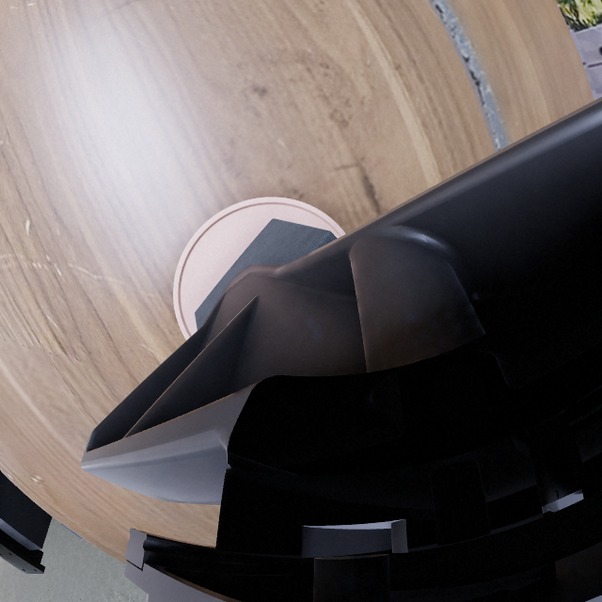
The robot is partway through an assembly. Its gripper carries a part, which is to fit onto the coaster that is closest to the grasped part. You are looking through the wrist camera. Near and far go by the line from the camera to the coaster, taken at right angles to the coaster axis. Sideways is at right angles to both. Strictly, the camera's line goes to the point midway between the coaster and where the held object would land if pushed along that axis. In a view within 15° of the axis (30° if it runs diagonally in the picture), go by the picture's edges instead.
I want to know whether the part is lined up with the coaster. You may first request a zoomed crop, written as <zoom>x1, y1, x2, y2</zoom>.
<zoom>40, 100, 380, 440</zoom>
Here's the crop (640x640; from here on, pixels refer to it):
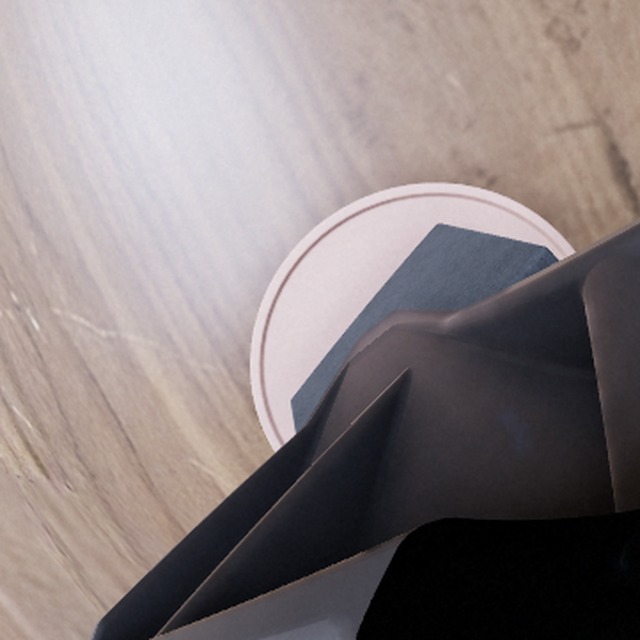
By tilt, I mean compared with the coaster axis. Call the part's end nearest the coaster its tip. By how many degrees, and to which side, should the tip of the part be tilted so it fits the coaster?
6° to the right
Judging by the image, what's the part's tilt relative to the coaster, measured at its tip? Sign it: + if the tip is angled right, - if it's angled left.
-6°
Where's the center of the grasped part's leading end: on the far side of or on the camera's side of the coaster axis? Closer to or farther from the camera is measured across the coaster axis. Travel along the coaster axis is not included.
camera's side
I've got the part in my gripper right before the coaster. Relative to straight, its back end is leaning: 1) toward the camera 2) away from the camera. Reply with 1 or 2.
2
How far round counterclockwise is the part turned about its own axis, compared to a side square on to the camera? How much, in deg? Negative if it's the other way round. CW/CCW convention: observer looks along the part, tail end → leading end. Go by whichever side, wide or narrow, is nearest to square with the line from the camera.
7
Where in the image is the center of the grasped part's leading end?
(441, 375)
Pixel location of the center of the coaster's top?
(436, 370)
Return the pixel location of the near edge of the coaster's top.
(348, 216)
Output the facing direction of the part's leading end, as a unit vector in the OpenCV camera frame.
[-0.38, -0.32, 0.87]
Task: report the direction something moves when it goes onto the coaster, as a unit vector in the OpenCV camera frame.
[-0.25, -0.29, 0.92]
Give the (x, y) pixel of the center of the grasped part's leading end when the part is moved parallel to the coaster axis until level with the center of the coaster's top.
(436, 367)
